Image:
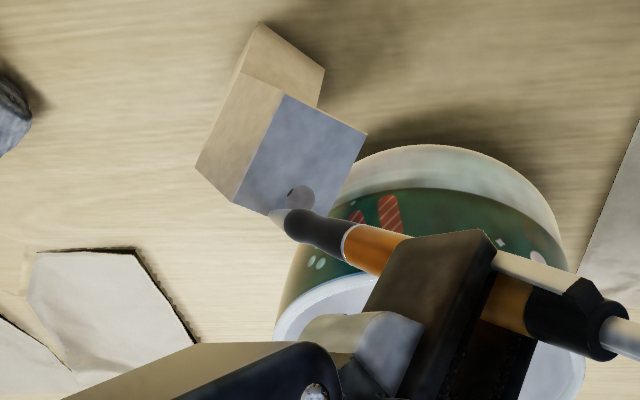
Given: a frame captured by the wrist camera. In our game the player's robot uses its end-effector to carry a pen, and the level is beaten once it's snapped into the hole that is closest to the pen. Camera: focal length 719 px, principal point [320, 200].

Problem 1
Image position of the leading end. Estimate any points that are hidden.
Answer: [271, 214]
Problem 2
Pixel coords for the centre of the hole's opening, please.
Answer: [300, 200]
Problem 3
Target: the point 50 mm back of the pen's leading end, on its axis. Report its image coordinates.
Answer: [354, 243]
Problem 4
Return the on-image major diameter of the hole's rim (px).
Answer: 32 px
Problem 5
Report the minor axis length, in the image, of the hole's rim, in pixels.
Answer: 28 px
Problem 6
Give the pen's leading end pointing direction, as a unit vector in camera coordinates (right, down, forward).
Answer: [-0.49, -0.13, 0.86]
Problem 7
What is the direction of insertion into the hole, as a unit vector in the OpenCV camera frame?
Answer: [-0.42, -0.29, 0.86]
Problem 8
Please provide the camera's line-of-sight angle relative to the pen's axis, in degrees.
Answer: 27°
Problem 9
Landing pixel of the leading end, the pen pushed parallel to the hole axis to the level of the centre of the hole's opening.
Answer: [269, 213]
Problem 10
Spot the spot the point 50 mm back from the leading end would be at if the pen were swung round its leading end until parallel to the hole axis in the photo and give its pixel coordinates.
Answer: [340, 274]
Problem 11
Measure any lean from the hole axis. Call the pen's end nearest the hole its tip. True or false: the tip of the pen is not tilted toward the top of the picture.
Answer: True
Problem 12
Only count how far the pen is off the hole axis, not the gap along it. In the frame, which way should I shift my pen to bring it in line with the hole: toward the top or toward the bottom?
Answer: top
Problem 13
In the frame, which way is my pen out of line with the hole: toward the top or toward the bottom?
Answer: bottom
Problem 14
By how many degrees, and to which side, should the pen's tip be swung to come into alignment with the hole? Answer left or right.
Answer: 5 degrees, right
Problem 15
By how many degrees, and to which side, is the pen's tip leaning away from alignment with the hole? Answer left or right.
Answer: 5 degrees, left
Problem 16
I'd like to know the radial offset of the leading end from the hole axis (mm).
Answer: 11.0 mm
